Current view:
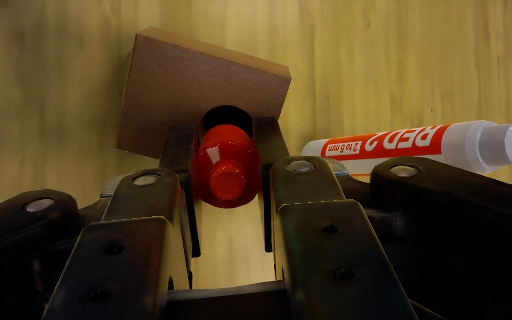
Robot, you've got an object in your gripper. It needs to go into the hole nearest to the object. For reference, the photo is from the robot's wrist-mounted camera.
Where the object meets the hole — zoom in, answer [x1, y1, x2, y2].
[140, 60, 300, 220]
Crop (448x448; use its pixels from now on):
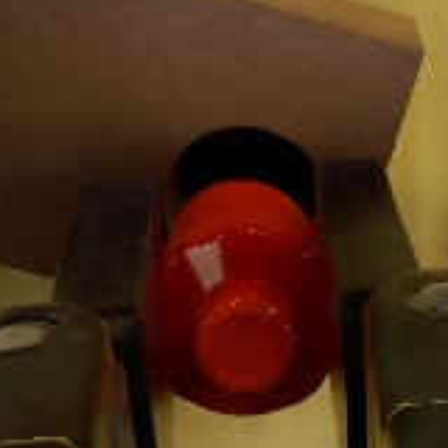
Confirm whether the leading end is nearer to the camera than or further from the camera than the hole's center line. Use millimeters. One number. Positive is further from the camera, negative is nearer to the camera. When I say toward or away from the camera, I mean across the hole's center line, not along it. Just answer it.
3.7
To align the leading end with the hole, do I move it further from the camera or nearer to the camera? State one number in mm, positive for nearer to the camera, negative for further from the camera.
3.7
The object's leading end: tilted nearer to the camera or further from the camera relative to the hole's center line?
Further
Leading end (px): (241,249)
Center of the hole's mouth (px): (245,206)
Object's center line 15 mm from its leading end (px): (243,295)
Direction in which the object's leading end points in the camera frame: [-0.07, -0.32, 0.95]
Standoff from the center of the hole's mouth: 3.5 mm
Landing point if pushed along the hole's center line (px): (243,238)
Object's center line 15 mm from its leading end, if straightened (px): (230,304)
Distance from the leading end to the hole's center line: 3.7 mm
